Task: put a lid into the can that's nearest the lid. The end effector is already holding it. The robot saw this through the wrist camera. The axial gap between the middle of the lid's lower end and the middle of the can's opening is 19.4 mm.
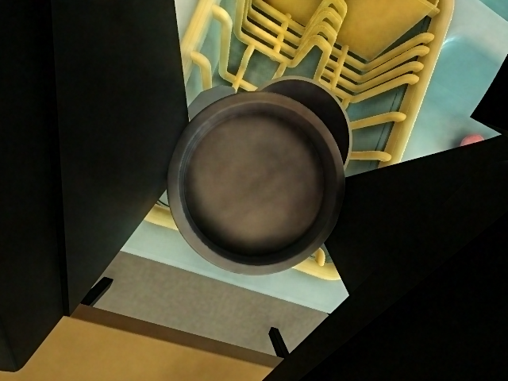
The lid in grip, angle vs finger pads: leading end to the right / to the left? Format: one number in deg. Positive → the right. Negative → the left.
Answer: -1
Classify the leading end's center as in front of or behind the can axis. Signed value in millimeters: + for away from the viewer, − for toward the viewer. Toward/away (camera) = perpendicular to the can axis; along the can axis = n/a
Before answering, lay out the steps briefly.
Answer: Leading end at [258, 184], can at [296, 140]
Gap along the axis ≈ 19.4 mm
Pushed straight in, it lands at [249, 183]
Its miss has a component of 56.0 px toward the viewer
Scale that way ≈ 1.95 px/mm
Offset = 56.0 / 1.95 = 28.7 mm
So: -28.7
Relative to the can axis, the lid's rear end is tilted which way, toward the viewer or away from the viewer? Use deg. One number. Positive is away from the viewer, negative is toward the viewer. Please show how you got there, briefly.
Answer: If it were straight, the lid would be seen about 13° from end-on
It's seen about 15° from end-on
Its rear end leans 15 - 13 = 2° away from the viewer, so its leading end points toward the viewer
So: 2
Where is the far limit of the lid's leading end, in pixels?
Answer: [322, 166]
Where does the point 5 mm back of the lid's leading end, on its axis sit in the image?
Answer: [262, 185]
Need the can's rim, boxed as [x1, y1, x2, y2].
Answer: [238, 80, 348, 198]
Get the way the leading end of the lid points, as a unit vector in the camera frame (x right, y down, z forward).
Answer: [-0.23, -0.05, 0.97]
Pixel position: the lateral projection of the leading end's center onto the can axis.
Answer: [315, 131]
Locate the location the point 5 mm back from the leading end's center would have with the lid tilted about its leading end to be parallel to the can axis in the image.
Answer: [261, 185]
